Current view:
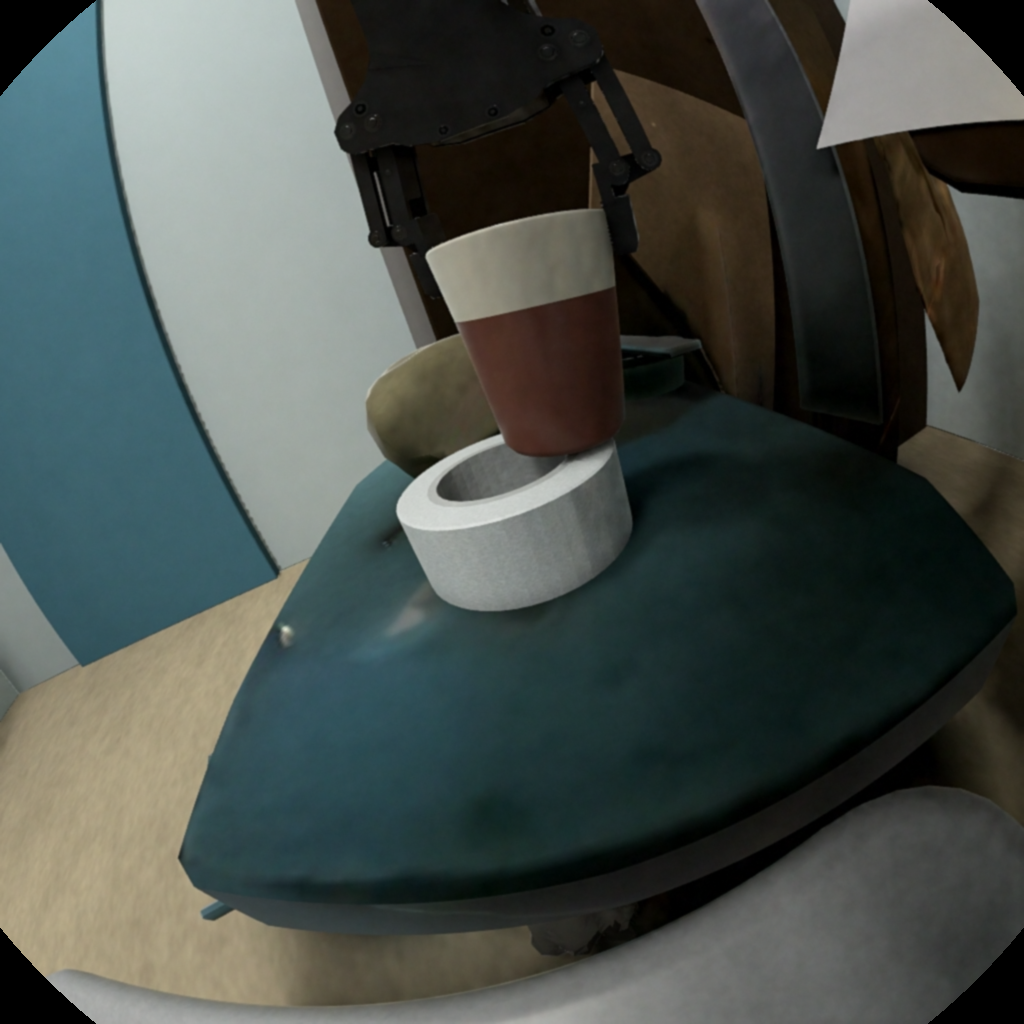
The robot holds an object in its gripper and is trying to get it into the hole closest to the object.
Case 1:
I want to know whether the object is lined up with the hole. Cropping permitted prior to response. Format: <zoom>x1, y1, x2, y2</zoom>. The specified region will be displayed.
<zoom>400, 220, 790, 610</zoom>
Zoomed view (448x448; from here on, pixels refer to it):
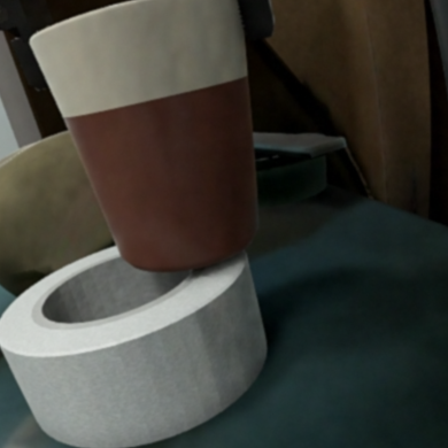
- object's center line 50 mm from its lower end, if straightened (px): (144, 94)
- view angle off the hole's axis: 71 degrees
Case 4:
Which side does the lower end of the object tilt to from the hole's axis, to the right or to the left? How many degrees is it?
left, 3 degrees
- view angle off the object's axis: 69 degrees
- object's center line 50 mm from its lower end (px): (154, 92)
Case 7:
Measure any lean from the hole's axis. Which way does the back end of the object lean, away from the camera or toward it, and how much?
Toward the camera, 3 degrees.
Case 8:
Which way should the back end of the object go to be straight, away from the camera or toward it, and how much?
Away from the camera, 3 degrees.
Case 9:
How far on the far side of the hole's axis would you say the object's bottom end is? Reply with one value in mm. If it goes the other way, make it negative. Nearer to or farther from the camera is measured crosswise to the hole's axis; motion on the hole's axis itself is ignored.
4
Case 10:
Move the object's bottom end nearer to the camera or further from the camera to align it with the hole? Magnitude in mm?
nearer, 4 mm
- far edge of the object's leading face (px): (179, 224)
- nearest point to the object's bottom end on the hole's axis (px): (113, 272)
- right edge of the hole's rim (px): (193, 257)
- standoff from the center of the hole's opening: 3 mm
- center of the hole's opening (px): (116, 282)
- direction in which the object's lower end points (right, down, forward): [0.25, 0.84, 0.48]
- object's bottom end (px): (190, 243)
